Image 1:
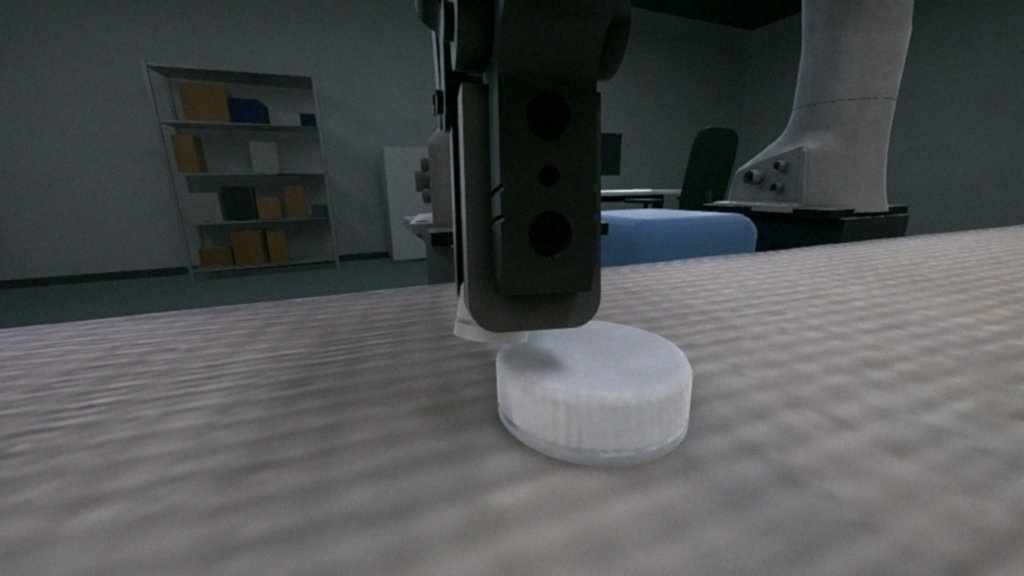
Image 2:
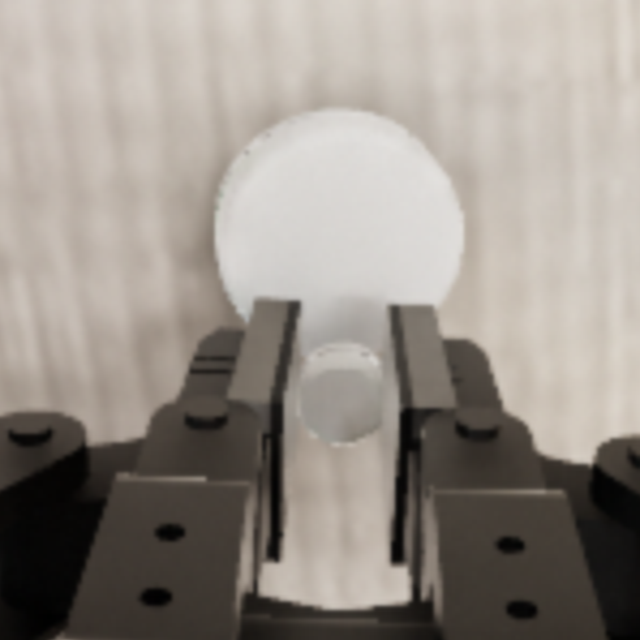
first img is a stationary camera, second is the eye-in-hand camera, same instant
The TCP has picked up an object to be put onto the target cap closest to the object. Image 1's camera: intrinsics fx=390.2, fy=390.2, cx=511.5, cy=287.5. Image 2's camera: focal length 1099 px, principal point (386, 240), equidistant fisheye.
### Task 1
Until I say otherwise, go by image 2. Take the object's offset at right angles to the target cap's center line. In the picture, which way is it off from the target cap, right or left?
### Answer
left
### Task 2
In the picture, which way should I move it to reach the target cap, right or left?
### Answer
right
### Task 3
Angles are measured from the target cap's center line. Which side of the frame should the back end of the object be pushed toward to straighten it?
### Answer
Right
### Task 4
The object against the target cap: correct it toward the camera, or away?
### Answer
toward the camera
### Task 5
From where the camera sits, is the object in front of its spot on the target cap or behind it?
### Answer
behind
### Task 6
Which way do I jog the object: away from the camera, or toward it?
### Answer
toward
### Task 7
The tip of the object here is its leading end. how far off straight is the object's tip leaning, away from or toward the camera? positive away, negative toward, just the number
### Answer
+13°
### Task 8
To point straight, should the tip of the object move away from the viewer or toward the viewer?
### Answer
toward
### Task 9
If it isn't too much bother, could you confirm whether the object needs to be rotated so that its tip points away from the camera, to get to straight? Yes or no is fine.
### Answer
No
